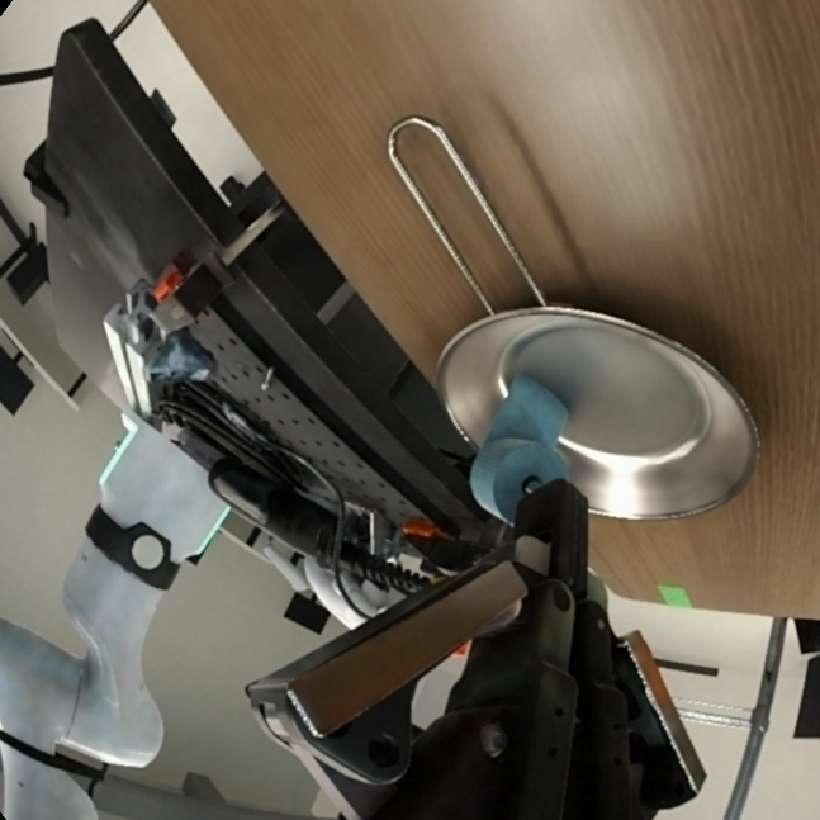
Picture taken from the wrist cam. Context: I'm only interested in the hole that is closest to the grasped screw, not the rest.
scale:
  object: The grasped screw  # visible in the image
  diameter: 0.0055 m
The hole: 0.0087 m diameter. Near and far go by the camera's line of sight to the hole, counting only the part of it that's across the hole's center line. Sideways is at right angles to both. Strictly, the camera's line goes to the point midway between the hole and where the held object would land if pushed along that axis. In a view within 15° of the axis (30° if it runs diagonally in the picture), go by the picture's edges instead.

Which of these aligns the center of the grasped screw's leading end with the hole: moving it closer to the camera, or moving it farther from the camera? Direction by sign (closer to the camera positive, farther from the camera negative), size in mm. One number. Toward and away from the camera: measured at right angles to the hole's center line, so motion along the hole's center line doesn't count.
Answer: -2

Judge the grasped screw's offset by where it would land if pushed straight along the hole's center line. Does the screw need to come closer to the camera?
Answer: No.

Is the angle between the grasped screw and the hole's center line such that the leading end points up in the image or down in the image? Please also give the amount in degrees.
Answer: Can't tell exactly from this view: somewhere between 10° up and 32° down. A closer look or another angle would help.

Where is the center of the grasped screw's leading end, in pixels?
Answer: (532, 488)

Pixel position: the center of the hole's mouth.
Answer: (532, 486)

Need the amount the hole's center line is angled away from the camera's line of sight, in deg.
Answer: 28

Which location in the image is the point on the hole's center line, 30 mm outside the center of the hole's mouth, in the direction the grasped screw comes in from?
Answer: (575, 502)

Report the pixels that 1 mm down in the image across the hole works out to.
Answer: 2.7

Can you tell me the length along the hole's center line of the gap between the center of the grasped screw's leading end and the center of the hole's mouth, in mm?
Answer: 4

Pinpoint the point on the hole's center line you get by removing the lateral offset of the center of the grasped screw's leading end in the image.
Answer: (537, 488)

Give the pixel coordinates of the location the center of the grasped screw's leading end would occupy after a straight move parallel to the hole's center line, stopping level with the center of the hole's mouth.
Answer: (527, 486)

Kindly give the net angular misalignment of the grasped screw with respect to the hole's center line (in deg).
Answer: 5
